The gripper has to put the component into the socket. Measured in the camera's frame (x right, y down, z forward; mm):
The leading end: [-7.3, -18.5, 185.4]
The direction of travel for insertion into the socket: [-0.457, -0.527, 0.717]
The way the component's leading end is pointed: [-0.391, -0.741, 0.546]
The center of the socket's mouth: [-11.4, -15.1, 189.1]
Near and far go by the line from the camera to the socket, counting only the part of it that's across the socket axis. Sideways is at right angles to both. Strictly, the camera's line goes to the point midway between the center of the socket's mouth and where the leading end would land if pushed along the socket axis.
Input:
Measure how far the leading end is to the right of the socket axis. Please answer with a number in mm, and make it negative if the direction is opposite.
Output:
5.4
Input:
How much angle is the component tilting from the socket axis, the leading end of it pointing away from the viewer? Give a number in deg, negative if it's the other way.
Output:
-12
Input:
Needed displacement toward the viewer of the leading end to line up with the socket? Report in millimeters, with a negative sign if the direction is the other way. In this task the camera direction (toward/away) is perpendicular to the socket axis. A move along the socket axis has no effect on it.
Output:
-2.3
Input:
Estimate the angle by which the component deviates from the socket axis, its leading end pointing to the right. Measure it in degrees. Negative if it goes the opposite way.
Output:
11
